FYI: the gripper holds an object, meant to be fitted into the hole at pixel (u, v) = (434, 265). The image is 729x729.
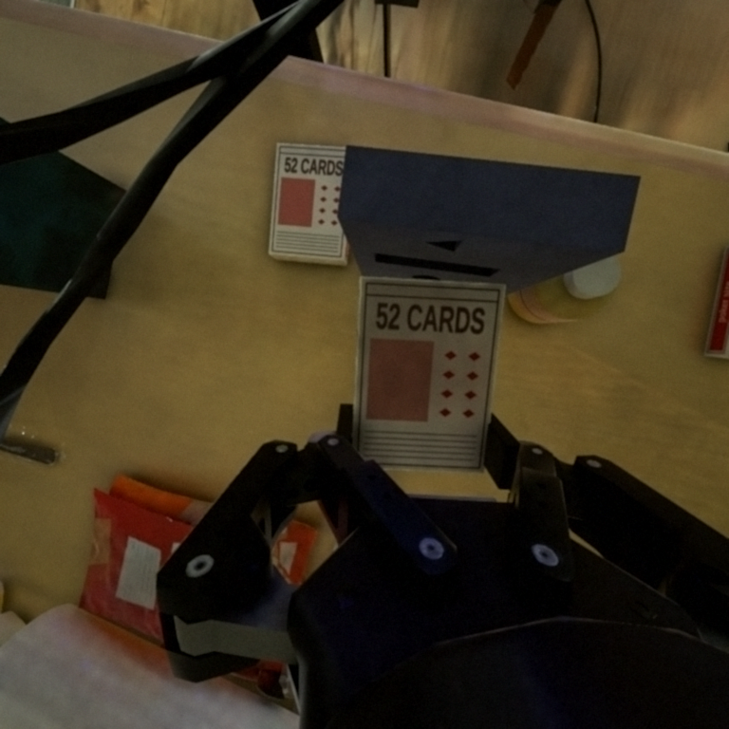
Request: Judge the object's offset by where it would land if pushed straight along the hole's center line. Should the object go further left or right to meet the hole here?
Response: right
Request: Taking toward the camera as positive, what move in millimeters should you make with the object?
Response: -27.6 mm
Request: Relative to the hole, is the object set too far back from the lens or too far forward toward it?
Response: Too far forward toward the lens, 27.6 mm.
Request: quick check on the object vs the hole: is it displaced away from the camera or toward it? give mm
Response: toward the camera, 27.6 mm
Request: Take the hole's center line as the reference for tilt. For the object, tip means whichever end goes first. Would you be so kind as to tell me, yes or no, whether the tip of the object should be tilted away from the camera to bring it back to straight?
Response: Yes
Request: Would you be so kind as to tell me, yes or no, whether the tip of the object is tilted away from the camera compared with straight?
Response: No
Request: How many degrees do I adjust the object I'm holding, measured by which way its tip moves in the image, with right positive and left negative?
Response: 4.7°
